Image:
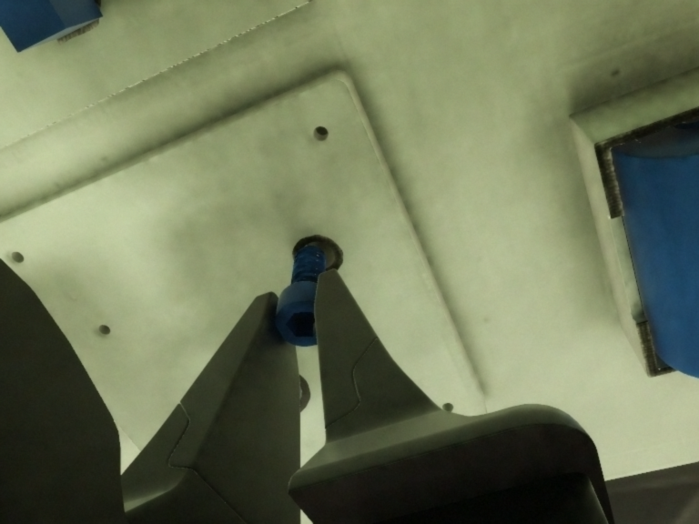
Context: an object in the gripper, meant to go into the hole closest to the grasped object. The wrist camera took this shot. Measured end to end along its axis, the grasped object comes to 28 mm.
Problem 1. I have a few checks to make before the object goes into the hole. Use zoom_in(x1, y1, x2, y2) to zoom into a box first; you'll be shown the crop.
zoom_in(240, 200, 350, 310)
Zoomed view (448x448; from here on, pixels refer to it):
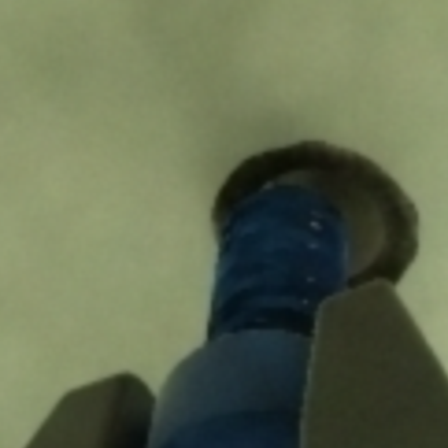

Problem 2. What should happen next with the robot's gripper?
Swing the object's tail end 4° left, pivoting on its leading end. Move the object 2 mm right. Then slide it straight in.

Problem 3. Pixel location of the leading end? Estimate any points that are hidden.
(285, 236)

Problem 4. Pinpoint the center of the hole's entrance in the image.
(315, 229)

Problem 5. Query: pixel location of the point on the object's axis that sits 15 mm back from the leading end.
(271, 370)

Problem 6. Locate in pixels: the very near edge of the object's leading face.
(297, 182)

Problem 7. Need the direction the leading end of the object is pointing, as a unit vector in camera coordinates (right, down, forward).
[-0.01, -0.51, 0.86]

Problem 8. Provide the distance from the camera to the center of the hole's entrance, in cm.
14.8 cm

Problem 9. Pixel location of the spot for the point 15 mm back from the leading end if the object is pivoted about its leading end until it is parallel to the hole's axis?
(251, 369)

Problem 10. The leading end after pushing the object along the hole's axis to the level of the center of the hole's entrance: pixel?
(287, 225)
